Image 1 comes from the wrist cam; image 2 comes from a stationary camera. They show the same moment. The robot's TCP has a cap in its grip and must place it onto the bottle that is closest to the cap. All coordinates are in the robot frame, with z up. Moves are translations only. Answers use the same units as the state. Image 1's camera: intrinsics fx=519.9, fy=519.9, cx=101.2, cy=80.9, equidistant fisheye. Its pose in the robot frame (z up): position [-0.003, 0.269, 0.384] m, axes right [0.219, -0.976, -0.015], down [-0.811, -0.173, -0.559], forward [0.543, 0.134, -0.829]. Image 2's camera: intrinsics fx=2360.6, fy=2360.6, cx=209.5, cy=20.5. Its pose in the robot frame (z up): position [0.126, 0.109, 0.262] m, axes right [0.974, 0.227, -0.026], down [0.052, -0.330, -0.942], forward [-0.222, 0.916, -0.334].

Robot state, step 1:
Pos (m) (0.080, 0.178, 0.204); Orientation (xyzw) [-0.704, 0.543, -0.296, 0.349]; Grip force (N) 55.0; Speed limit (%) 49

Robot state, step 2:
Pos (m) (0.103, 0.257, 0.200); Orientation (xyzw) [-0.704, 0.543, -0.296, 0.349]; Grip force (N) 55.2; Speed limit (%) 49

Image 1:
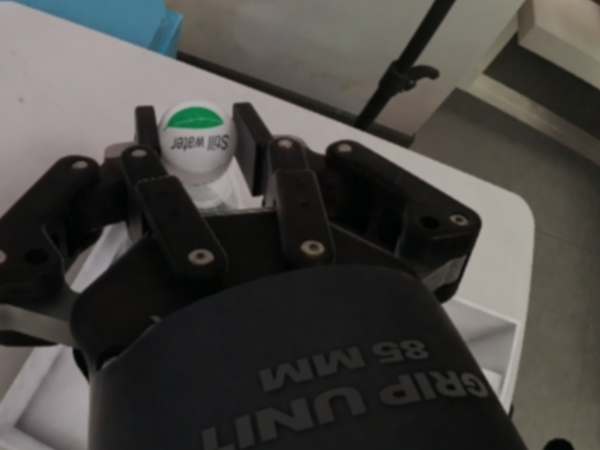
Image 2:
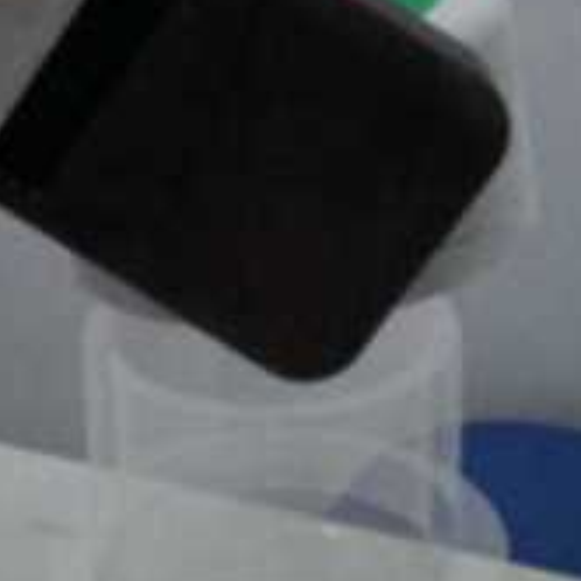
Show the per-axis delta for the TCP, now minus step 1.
(0.023, 0.079, -0.004)
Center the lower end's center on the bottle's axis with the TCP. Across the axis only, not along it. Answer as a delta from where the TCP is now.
(-0.001, -0.006, 0.000)
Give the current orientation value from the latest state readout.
[-0.704, 0.543, -0.296, 0.349]
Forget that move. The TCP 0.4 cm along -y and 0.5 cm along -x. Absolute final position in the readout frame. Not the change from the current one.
(0.098, 0.253, 0.200)
